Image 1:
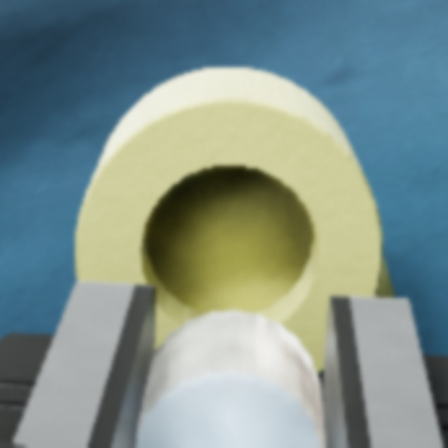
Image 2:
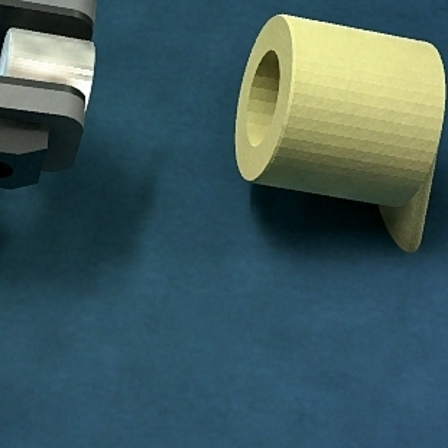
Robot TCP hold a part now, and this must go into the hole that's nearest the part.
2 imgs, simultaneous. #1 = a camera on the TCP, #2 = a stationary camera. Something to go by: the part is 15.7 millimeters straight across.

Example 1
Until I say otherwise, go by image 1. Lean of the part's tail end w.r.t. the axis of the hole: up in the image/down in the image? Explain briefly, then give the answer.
Leading end at [230, 396]
10 mm back along its center line: [229, 436]
If it were straight, that would be at [231, 431]
The difference has a component of 5.1 px down in the image
At about 11.88 px/mm, that's 5.1 / 11.88 = 0.4 mm
Its tail end leans asin(0.4 / 10) = 2° that way, so its leading end points up in the image
So: Down

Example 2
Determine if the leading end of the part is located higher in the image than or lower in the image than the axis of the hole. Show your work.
Leading end at [230, 396], hole at [229, 253]
Gap along the axis ≈ 34.0 mm
Pushed straight in, it lands at [229, 303]
Its miss has a component of 50.3 px down in the image
Scale that way ≈ 9.26 px/mm
Offset = 50.3 / 9.26 = 5.4 mm
So: Lower
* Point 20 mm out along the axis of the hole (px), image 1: [230, 297]
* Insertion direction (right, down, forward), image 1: [-0.04, -0.07, 1.00]
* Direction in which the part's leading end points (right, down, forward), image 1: [-0.02, -0.11, 0.99]
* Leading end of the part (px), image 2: [86, 82]
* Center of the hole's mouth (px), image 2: [262, 98]
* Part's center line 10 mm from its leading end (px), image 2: [35, 74]
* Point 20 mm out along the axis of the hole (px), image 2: [164, 80]
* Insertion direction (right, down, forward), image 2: [0.96, 0.15, 0.22]
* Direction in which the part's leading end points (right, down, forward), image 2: [0.97, 0.15, 0.18]
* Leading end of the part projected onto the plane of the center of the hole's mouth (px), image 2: [253, 112]
